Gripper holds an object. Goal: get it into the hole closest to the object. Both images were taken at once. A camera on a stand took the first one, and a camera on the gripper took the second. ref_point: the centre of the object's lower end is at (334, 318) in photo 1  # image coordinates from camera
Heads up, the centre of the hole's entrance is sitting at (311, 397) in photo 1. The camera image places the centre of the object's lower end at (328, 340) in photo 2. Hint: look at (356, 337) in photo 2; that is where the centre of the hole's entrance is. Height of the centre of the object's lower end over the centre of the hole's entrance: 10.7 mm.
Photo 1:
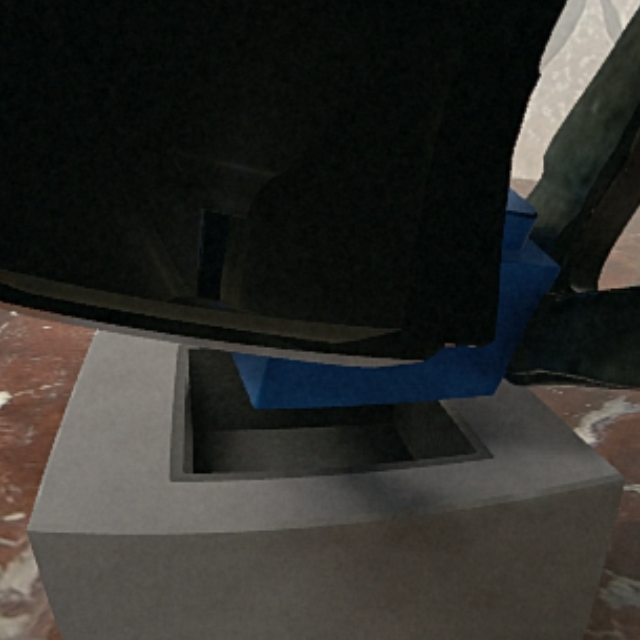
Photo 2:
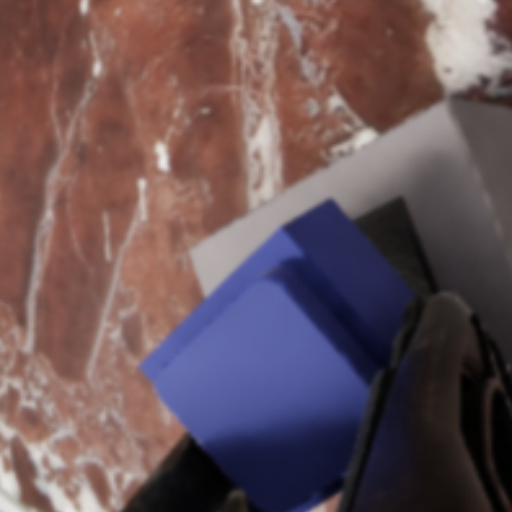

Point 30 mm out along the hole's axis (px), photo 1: (322, 166)
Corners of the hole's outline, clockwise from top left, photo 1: (187, 348), (398, 344), (478, 453), (183, 473)
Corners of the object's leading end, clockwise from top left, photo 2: (198, 321), (331, 196), (473, 361), (325, 464)
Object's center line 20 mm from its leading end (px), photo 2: (279, 394)
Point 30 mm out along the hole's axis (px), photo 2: (232, 380)
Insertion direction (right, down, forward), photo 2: [0.61, -0.21, 0.76]
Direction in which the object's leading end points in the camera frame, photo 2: [0.34, -0.37, 0.86]
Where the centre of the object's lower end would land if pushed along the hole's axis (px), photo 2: (367, 327)
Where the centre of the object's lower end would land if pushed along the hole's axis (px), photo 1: (331, 393)

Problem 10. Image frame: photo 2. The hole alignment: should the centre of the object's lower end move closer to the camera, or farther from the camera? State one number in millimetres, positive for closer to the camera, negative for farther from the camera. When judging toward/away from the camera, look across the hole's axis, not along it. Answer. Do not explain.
-3

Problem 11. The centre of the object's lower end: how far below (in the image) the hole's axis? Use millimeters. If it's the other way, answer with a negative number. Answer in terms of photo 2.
-1

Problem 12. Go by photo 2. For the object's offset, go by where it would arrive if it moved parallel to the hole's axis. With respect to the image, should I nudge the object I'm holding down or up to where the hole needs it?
down

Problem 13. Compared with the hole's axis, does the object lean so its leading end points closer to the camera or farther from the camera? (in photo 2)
Farther

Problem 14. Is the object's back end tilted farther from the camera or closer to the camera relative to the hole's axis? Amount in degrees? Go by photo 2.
Closer, 14 deg

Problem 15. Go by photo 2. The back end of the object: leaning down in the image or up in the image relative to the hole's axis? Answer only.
Down

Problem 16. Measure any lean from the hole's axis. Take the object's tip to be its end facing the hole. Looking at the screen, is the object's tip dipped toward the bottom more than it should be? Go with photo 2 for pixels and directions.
No

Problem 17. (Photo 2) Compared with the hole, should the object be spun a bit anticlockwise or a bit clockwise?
clockwise

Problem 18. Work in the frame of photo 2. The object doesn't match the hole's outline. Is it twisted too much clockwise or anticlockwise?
anticlockwise

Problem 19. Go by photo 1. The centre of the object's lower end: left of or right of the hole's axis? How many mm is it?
Right, 3 mm

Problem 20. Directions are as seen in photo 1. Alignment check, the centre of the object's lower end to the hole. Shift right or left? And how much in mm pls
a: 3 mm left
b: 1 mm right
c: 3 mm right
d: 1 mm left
a
